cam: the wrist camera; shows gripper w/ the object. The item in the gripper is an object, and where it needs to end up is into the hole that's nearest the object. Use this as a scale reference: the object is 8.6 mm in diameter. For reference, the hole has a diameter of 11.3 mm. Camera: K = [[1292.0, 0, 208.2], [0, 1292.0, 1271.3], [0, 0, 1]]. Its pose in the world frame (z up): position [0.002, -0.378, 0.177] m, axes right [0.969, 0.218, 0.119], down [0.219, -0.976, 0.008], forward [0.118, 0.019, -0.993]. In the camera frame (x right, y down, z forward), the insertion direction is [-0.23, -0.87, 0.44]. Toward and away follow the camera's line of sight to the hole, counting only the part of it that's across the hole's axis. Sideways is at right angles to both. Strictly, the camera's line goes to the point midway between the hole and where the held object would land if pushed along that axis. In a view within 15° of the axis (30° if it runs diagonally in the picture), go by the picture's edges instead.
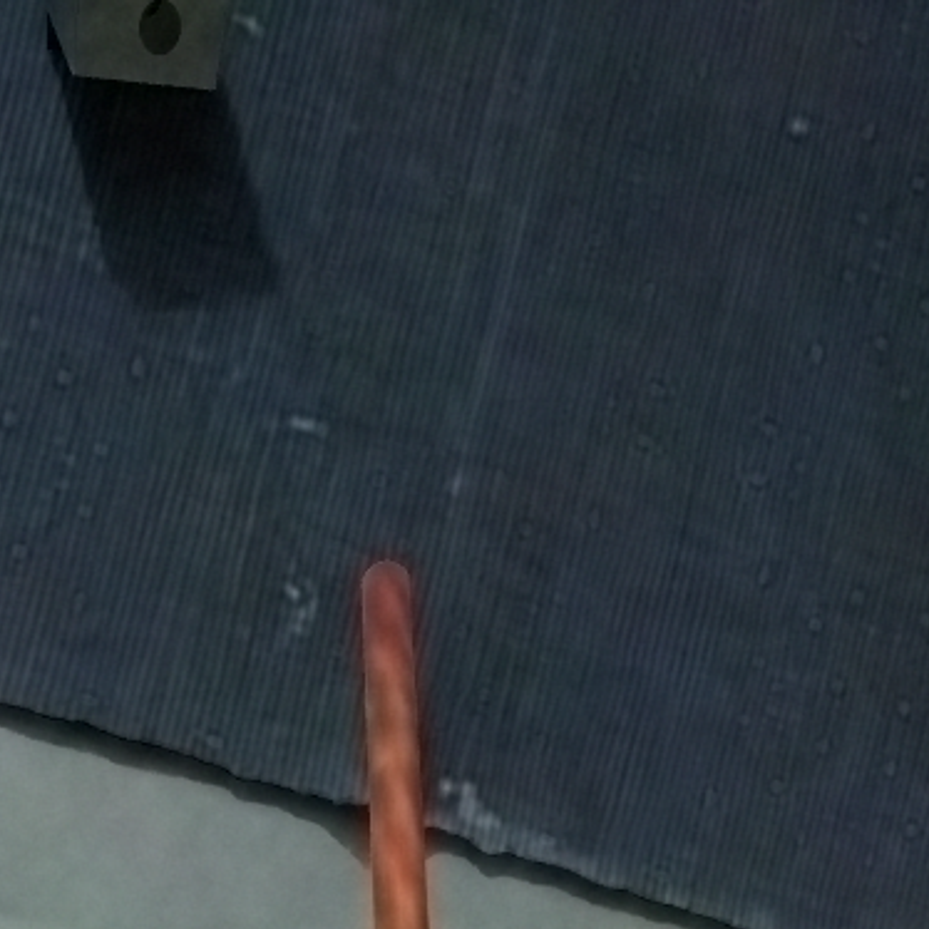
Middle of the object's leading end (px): (385, 580)
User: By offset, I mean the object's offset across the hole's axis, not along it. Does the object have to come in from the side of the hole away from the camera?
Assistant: No
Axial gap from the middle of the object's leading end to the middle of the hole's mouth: 228 mm
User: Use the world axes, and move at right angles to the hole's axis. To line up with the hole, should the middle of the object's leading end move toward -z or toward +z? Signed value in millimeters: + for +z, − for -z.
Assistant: -1
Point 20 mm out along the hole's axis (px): (176, 63)
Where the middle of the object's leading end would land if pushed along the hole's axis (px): (133, 23)
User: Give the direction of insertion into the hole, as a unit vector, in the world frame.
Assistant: [-0.36, 0.81, -0.47]
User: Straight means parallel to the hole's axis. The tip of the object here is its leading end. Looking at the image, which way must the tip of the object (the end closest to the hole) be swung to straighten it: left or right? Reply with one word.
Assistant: left
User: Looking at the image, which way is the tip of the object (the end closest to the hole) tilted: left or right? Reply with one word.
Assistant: right
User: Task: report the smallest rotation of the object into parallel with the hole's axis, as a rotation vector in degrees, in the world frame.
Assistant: [-4, 5, 13]
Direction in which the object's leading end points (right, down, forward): [0.03, -0.91, 0.42]
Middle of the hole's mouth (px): (160, 27)
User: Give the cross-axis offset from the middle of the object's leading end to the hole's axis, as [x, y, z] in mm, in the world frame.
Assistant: [6.8, 2.3, -1.2]
